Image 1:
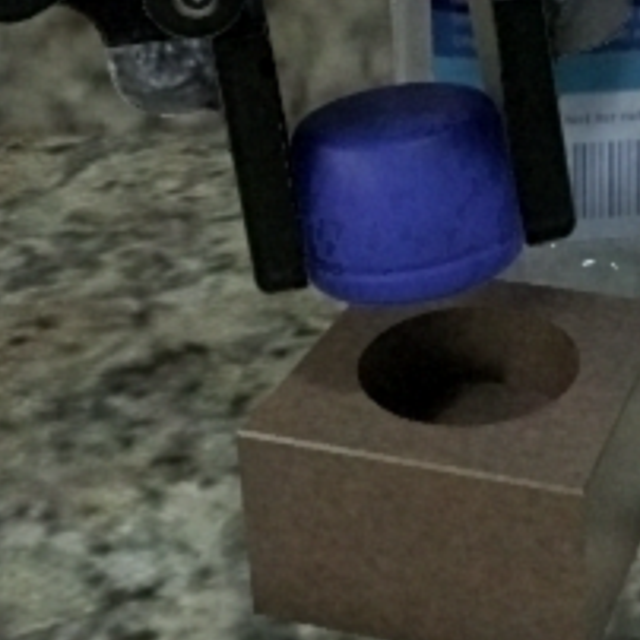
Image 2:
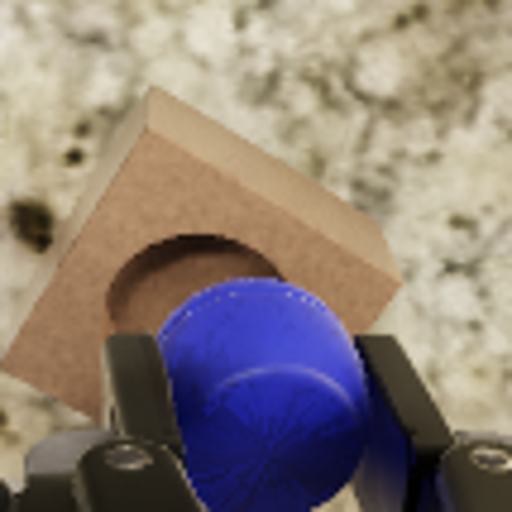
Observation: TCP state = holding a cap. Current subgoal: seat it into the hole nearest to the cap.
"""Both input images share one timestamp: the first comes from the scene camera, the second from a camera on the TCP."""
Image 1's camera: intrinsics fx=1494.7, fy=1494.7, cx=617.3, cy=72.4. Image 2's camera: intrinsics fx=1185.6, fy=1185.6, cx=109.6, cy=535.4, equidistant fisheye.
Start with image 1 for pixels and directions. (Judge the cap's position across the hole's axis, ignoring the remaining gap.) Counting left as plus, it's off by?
6.6 mm
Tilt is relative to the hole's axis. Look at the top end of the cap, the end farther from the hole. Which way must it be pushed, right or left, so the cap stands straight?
Right
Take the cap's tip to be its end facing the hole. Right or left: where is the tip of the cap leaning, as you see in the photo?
right
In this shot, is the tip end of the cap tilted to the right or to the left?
It's tilted to the right.
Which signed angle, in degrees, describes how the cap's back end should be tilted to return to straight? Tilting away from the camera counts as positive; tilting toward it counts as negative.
-4.1°
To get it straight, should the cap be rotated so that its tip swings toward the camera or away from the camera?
Away from the camera
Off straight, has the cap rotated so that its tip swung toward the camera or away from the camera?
Toward the camera
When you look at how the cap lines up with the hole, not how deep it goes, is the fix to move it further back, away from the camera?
Yes
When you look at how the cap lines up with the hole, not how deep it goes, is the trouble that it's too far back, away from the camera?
No
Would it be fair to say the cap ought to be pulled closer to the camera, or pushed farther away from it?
pushed
